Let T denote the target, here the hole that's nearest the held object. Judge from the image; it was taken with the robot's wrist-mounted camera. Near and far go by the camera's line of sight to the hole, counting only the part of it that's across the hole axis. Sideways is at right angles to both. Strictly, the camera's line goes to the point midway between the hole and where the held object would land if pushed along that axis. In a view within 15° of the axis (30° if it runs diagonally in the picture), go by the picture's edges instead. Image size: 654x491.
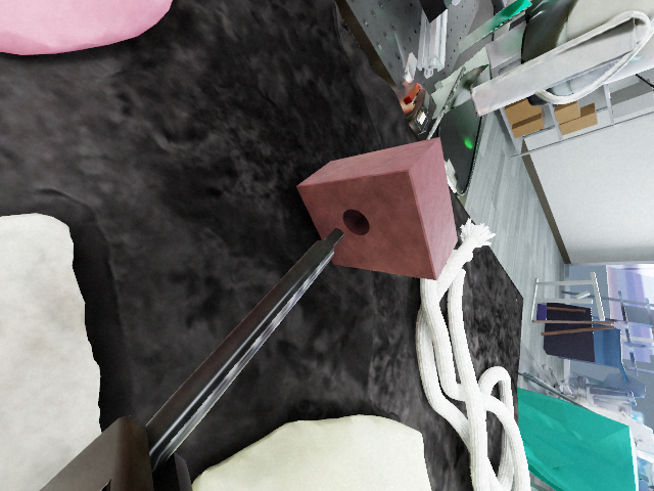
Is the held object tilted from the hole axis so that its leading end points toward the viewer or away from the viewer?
Away

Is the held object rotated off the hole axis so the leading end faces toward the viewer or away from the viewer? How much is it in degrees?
7.0° away

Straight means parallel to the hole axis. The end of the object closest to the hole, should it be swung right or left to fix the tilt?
It should be swung right.

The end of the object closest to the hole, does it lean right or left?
It leans left.

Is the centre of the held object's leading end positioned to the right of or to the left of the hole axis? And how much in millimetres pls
2.5 mm left

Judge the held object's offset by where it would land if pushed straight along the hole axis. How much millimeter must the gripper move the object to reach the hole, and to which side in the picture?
2.5 mm to the right

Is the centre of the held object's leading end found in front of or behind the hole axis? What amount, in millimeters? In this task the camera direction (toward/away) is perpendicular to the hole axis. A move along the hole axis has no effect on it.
0.7 mm in front

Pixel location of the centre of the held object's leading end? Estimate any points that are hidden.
[338, 233]

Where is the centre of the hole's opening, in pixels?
[355, 222]

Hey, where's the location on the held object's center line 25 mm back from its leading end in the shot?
[309, 266]

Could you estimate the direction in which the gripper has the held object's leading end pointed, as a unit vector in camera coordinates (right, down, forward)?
[0.50, -0.57, 0.65]

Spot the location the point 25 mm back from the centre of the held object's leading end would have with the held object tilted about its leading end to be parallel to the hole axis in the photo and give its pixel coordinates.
[305, 267]

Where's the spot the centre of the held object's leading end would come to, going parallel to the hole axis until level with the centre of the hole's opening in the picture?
[352, 218]
